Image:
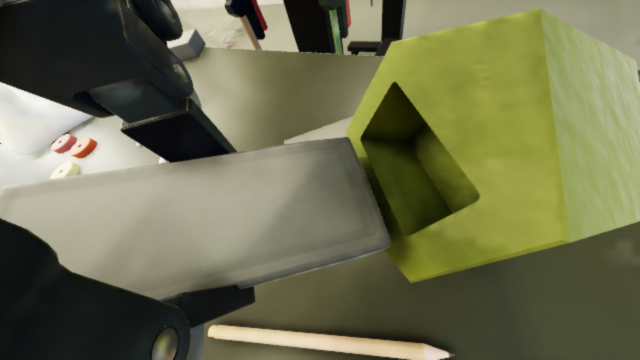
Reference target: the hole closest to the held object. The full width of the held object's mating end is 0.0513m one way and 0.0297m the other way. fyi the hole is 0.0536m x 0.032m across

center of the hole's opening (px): (399, 158)
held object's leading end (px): (360, 196)
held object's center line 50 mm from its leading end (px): (250, 219)
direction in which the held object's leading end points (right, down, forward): [0.97, -0.18, 0.18]
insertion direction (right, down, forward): [0.93, -0.03, 0.37]
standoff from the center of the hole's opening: 5 mm
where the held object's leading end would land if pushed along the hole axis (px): (370, 195)
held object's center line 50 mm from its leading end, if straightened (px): (247, 204)
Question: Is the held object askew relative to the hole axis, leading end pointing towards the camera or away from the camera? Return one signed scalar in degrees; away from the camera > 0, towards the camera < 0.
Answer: -11
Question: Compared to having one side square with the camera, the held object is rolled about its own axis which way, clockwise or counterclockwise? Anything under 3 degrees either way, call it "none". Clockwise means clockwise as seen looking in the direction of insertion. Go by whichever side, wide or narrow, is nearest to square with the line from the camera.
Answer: counterclockwise
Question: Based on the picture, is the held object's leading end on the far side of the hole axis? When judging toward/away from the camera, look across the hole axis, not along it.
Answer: yes
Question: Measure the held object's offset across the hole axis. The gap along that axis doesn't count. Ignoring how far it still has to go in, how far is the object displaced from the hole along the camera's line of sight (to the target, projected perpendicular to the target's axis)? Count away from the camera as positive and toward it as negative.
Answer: +20 mm
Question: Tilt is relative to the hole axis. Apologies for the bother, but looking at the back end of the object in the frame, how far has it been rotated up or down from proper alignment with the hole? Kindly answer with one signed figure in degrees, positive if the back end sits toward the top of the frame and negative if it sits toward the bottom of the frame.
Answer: -8°
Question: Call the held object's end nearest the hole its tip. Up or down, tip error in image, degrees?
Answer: Up 8°
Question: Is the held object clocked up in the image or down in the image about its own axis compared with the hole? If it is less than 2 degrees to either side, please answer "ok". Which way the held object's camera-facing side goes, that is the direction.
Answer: down
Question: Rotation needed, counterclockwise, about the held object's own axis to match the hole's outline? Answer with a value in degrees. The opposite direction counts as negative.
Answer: +6
